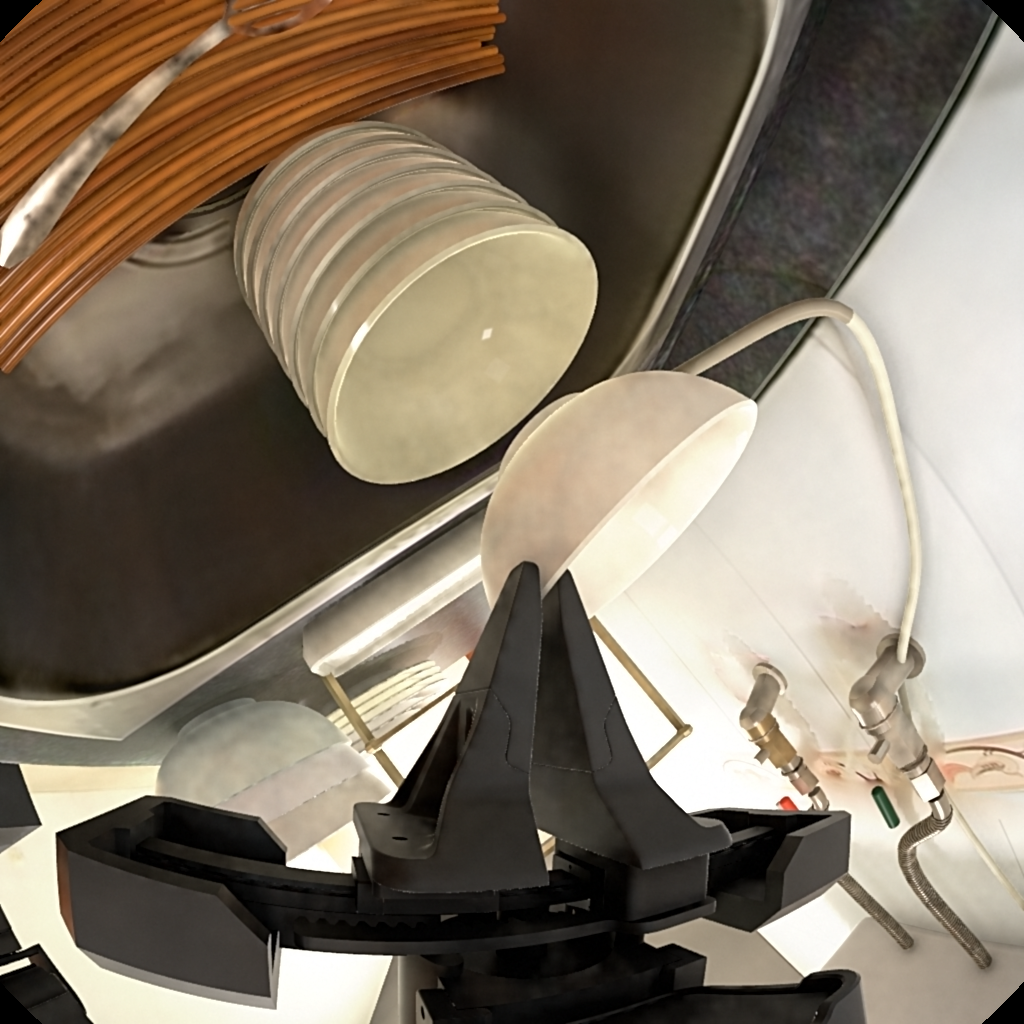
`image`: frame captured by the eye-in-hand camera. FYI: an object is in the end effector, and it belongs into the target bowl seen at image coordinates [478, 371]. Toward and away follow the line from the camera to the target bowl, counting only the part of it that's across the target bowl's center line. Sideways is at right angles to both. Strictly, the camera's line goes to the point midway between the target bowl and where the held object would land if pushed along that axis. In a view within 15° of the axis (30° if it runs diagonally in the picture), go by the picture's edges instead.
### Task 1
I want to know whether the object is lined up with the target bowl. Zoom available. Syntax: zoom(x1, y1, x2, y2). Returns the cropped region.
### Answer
zoom(130, 80, 700, 650)
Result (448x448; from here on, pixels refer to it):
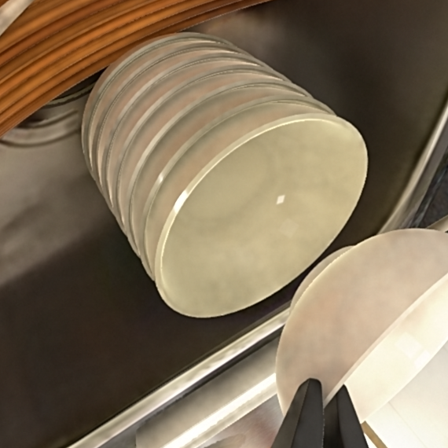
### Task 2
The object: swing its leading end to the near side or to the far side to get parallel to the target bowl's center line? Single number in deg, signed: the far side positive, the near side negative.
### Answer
-6
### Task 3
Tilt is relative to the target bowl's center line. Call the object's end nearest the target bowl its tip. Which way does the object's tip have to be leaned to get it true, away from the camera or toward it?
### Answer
Toward
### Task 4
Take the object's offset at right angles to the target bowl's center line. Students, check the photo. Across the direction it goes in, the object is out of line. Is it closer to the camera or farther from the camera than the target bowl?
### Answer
Farther
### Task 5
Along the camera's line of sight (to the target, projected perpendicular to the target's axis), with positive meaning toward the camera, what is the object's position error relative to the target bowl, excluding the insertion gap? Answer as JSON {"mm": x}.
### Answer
{"mm": -23.7}
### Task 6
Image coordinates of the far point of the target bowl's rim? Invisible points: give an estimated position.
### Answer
(307, 265)
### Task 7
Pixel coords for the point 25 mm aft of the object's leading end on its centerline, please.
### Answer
(366, 322)
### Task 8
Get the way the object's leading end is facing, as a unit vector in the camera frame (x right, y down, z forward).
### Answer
[-0.63, -0.67, 0.39]
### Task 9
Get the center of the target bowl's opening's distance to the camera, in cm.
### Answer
17.2 cm
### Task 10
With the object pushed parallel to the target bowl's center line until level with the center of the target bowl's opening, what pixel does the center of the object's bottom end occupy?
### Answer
(291, 246)
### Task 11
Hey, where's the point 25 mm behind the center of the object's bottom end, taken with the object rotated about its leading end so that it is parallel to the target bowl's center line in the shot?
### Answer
(364, 326)
